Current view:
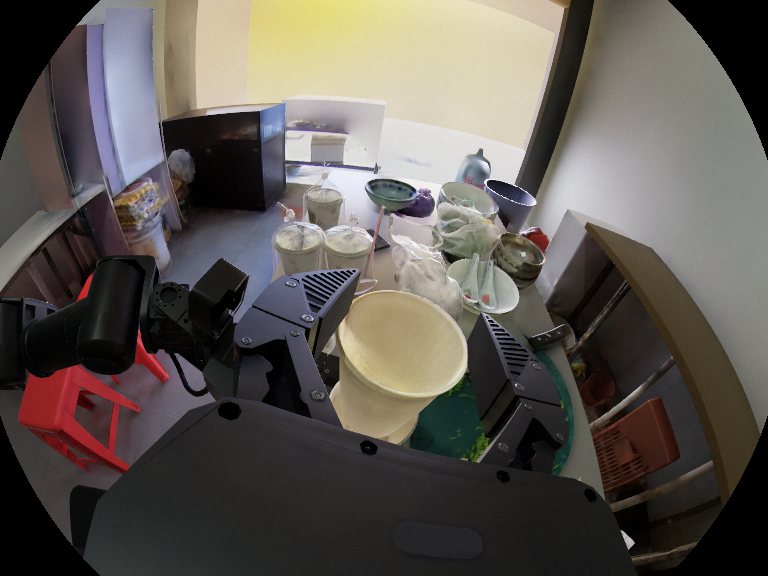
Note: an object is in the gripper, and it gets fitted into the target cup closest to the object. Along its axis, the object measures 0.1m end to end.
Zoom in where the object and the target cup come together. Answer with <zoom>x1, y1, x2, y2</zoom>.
<zoom>270, 300, 480, 510</zoom>
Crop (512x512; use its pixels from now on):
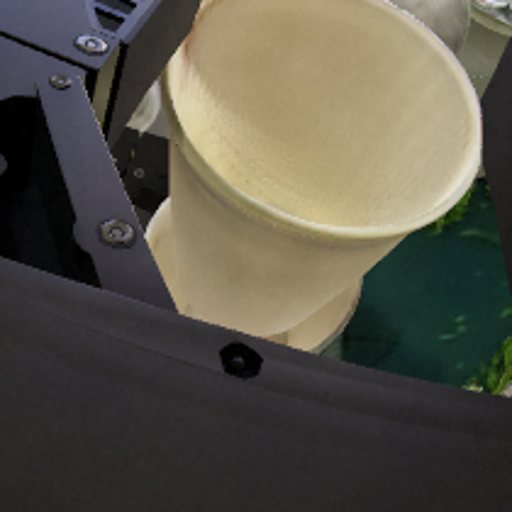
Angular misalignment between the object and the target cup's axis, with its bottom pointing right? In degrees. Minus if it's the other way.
-4
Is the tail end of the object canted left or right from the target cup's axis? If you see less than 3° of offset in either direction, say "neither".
right
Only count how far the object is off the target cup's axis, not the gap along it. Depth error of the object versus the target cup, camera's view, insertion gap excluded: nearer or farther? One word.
nearer
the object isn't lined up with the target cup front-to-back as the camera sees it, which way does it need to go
back, away from the camera
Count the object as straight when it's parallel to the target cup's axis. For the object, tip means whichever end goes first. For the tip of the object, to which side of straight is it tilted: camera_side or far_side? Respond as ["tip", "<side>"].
["tip", "camera_side"]
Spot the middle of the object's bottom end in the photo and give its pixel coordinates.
[250, 267]
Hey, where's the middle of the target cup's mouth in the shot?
[252, 261]
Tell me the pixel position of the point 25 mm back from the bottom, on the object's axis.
[265, 235]
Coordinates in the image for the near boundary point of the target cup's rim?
[224, 359]
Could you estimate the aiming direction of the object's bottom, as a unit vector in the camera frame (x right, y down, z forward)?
[-0.22, 0.76, 0.62]
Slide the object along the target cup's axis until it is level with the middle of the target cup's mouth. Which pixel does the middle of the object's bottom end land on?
[249, 271]
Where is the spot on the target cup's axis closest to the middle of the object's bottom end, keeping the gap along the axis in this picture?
[254, 257]
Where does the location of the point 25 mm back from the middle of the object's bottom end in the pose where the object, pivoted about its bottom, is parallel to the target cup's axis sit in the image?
[258, 239]
